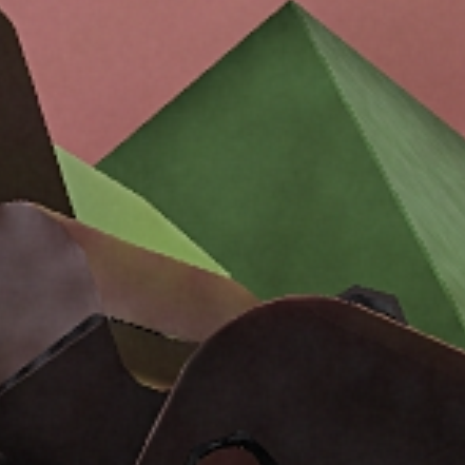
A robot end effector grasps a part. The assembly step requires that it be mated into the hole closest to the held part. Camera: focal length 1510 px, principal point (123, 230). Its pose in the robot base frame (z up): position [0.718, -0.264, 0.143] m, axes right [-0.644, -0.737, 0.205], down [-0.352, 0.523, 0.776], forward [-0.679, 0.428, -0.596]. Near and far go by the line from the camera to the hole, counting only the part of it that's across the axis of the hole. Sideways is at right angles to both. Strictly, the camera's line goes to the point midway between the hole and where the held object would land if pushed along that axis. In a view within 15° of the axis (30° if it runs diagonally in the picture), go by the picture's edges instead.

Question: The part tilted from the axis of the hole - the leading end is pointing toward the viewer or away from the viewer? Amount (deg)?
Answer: 5° away

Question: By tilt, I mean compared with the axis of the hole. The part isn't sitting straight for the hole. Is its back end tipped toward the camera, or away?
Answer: Toward

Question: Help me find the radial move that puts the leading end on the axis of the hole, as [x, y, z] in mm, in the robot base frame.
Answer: [0.0, -1.0, 1.4]

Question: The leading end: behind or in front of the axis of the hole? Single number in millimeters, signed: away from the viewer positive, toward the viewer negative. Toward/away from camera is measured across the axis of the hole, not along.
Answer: 1.7

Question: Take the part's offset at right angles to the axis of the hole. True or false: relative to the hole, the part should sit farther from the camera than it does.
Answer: False

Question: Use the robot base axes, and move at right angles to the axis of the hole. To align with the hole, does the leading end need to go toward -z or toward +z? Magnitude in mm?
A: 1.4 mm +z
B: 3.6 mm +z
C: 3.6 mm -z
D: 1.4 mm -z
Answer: A

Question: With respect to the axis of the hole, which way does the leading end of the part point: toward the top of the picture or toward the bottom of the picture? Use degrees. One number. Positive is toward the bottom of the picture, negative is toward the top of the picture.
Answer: -4

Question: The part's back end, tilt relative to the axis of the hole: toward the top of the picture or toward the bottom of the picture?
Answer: Down

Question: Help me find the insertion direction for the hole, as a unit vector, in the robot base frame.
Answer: [-1.00, 0.00, 0.00]

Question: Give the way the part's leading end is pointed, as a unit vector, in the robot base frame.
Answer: [-0.99, -0.01, -0.11]

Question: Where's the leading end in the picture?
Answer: (227, 280)

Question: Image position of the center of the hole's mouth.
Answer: (351, 348)

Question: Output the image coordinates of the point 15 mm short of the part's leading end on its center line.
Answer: (125, 238)

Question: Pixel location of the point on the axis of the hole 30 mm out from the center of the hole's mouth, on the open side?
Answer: (160, 242)

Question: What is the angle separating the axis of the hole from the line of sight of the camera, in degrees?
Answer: 38

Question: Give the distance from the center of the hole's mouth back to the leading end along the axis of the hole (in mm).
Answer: 18.5

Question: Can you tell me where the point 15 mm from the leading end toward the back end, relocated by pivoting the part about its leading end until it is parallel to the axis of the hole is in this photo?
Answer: (121, 221)

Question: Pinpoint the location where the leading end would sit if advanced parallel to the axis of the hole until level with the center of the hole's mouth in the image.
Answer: (338, 341)
